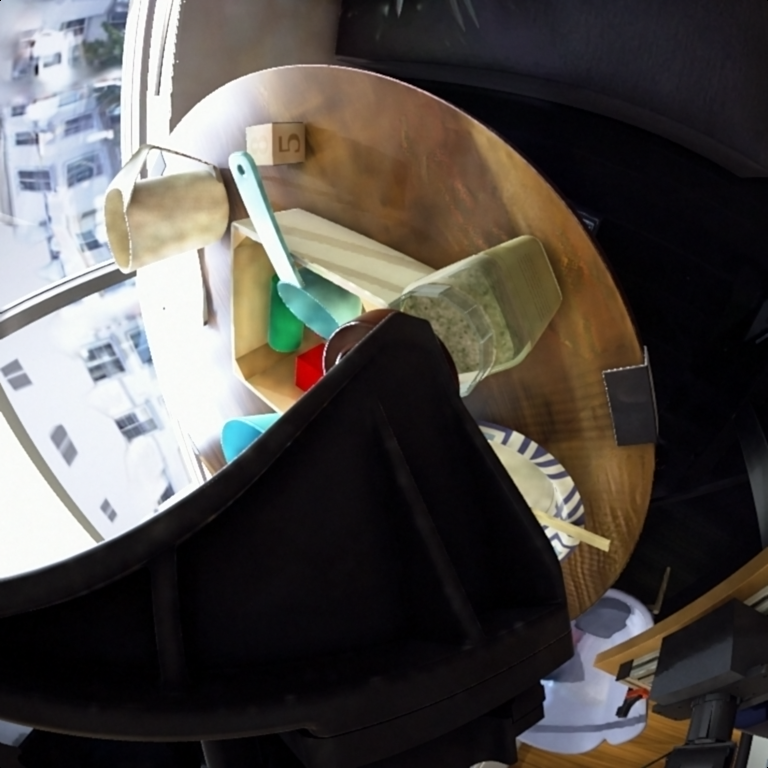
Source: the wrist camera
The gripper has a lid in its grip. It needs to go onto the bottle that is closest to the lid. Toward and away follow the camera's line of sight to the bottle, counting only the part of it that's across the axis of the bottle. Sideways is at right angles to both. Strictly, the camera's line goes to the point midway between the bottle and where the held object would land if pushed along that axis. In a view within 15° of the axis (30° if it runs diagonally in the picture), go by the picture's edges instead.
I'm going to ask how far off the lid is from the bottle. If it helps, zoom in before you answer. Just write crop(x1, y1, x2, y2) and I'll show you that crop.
crop(330, 180, 560, 410)
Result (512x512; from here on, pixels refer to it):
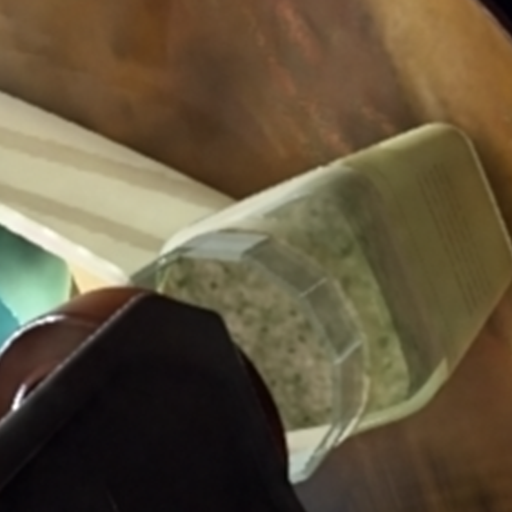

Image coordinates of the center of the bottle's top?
(218, 376)

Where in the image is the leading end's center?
(150, 432)

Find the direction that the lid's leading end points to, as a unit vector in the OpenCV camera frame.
[0.58, -0.45, 0.68]

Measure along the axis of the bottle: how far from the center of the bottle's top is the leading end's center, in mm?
8.0 mm

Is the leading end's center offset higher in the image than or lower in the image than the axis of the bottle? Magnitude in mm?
Lower, 0.4 mm

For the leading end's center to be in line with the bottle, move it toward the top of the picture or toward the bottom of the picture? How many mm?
Up, 0.4 mm

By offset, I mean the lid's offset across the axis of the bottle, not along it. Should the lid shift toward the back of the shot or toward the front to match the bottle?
Toward the front

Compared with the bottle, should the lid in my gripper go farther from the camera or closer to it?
It should go closer to the camera.
